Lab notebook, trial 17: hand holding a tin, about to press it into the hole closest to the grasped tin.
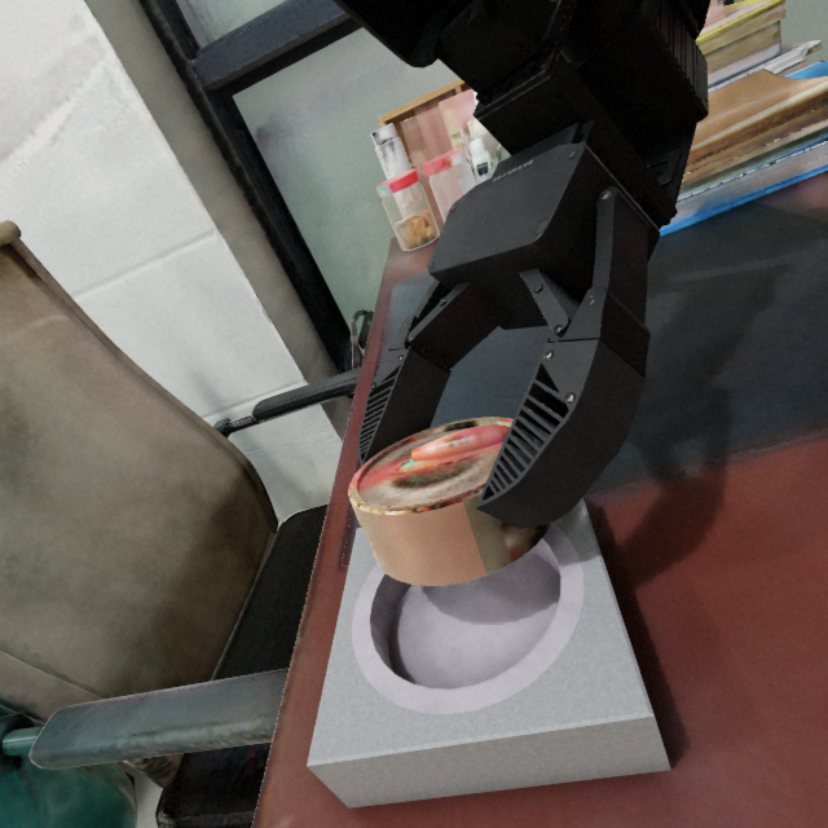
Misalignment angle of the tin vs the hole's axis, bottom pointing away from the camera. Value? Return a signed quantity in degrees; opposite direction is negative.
-11

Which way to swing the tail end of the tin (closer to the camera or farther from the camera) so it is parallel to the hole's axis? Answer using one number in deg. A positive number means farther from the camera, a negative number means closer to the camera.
-11

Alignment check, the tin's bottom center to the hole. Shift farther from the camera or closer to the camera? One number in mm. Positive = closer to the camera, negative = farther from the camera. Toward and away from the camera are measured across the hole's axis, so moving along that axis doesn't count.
22.0

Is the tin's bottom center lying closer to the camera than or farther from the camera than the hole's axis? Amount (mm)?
22.0 mm farther

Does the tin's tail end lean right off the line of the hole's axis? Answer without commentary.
Yes

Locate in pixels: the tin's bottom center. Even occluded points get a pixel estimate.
(462, 526)

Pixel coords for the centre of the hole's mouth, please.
(460, 590)

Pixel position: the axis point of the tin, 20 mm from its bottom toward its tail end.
(448, 485)

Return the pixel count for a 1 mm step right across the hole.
2.6

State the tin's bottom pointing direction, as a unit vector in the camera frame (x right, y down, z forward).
[0.31, 0.90, 0.29]

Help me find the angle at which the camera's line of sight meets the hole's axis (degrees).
43

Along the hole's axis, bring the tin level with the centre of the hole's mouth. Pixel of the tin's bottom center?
(469, 541)

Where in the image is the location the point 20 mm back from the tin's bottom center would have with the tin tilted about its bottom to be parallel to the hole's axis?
(445, 491)
